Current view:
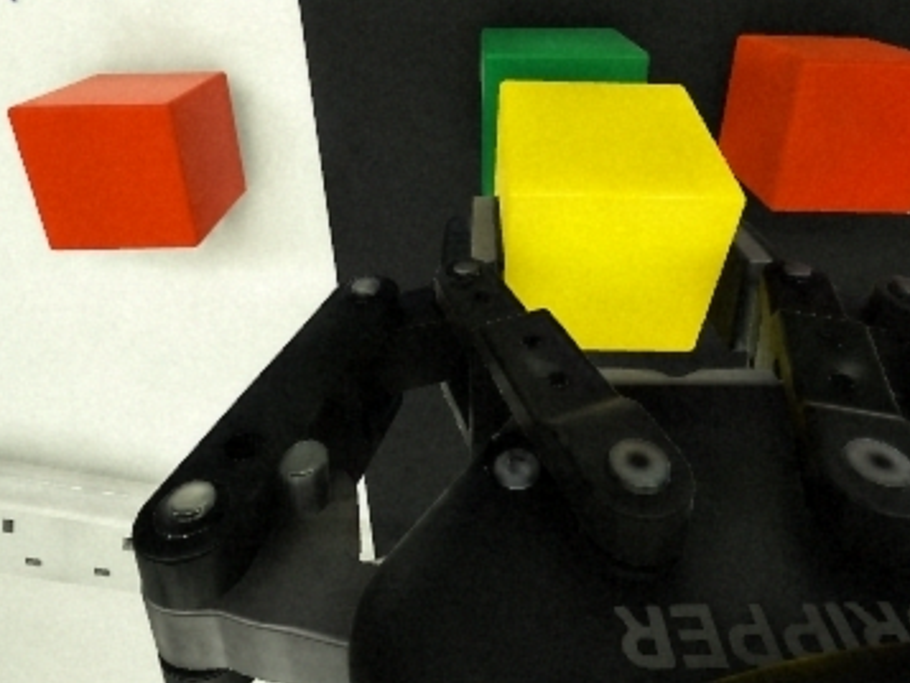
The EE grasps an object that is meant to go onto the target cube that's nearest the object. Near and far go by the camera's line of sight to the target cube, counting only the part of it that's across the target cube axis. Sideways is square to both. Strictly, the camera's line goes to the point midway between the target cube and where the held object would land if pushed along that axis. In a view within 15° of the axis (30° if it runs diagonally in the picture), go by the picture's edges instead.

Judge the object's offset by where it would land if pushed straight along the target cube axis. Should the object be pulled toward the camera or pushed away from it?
pulled

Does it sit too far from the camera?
Yes.

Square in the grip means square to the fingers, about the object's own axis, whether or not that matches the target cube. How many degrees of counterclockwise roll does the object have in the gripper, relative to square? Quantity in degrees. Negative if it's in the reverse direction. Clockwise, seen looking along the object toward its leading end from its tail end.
-1

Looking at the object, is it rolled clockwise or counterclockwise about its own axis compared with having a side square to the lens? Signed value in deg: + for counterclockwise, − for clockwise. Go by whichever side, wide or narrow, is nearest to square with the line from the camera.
-18

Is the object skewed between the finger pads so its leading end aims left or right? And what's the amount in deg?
0°

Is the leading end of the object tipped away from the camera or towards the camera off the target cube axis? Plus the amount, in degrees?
towards, 13°

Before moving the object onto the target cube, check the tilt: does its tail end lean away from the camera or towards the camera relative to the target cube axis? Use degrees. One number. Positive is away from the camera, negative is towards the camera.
+13

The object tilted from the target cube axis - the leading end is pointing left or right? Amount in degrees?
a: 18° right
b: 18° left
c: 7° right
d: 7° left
c

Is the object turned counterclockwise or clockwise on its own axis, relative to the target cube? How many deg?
clockwise, 1°

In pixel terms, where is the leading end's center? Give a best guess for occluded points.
[581, 156]

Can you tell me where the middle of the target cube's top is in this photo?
[563, 133]

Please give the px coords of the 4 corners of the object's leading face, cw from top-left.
[499, 77], [684, 81], [650, 223], [493, 220]

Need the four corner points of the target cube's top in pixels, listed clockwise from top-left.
[482, 52], [651, 52], [636, 205], [483, 207]

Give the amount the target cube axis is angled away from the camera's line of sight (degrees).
20°

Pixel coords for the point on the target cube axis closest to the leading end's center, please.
[569, 147]

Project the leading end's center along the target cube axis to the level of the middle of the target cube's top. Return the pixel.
[574, 141]
